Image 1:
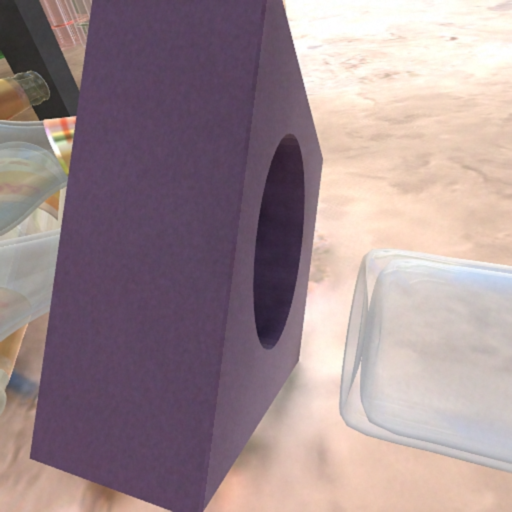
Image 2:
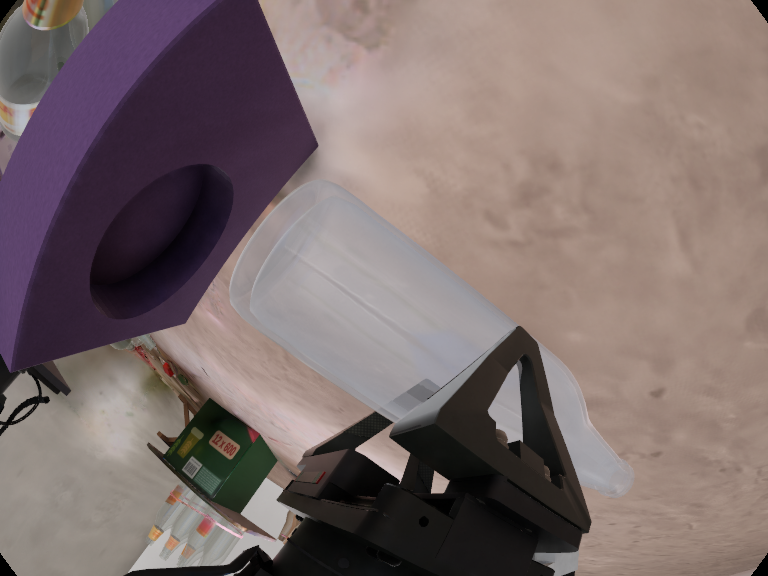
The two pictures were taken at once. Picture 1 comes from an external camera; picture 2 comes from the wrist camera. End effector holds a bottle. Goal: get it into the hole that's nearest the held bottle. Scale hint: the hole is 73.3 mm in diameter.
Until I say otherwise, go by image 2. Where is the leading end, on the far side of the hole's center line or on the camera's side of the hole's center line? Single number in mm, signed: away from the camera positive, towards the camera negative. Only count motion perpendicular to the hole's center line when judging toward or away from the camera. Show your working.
Image 2: leading end at (276, 240), hole at (167, 247)
Image 1: leading end at (351, 331), hole at (285, 244)
Let g be the gap along the axis, d the offset away from image 2's camera, and s the offset downward in image 2
s ≈ -32.9 mm
In image 2 it looks 31.9 mm out along the axis: 0.86 g + 0.51 d + 0.07 s = 31.9
In image 1 it looks 32.5 mm across the axis (down is positive): 0.96 d - 0.29 s = 32.5
Solving: g = 25.6 mm, d = 23.9 mm
Answer: 23.9
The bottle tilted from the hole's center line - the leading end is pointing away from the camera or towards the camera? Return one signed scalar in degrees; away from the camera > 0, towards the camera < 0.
-2
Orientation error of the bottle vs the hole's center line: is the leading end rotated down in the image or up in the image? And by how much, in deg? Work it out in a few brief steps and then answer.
Leading end at (276, 240)
50 mm back along its center line: (366, 307)
If it were straight, that would be at (363, 312)
The difference has a component of 6.2 px up in the image
At about 2.28 px/mm, that's 6.2 / 2.28 = 2.7 mm
Its rear end leans asin(2.7 / 50) = 3° that way, so its leading end points down in the image
Answer: Down, 3°
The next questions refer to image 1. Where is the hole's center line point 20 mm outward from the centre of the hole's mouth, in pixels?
(343, 250)
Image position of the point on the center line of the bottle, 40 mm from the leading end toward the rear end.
(460, 354)
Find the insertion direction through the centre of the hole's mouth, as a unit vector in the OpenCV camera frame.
[-0.95, -0.11, 0.28]
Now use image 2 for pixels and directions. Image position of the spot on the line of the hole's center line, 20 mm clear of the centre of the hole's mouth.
(199, 280)
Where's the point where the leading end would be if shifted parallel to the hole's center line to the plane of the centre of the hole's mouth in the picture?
(237, 206)
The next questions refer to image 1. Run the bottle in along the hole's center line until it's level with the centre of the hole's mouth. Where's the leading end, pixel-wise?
(288, 320)
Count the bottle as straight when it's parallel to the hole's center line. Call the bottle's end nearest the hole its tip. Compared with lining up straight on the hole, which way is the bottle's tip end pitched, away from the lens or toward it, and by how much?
Toward the lens, 3°
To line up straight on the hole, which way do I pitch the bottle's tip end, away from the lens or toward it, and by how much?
Away from the lens, 3°
